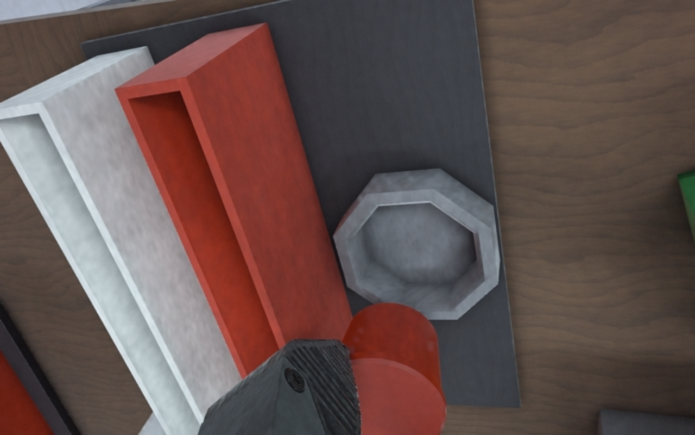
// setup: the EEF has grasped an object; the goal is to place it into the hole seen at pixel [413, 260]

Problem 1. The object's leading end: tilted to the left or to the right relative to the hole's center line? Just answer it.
Left
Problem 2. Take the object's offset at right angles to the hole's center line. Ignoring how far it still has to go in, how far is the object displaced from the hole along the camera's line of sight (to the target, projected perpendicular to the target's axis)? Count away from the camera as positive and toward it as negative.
+27.9 mm
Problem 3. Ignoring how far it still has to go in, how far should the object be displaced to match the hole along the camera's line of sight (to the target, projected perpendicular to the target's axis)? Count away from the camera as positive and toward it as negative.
-27.9 mm
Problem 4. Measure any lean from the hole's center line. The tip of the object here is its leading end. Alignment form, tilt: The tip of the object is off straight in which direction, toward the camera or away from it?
The tip is off straight by 6° away from the camera.
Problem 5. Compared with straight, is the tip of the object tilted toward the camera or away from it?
The tip is tilted 6° away from the camera.
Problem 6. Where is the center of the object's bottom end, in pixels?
(392, 339)
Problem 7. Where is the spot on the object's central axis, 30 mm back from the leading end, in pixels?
(380, 401)
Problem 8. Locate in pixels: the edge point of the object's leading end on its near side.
(402, 303)
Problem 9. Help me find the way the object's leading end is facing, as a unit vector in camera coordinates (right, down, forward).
[0.19, -0.46, 0.87]
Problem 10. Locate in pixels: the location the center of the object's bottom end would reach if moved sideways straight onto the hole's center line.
(408, 280)
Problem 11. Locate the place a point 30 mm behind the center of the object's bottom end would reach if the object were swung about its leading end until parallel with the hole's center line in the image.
(373, 406)
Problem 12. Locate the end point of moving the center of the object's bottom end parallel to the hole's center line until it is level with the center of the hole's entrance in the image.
(398, 317)
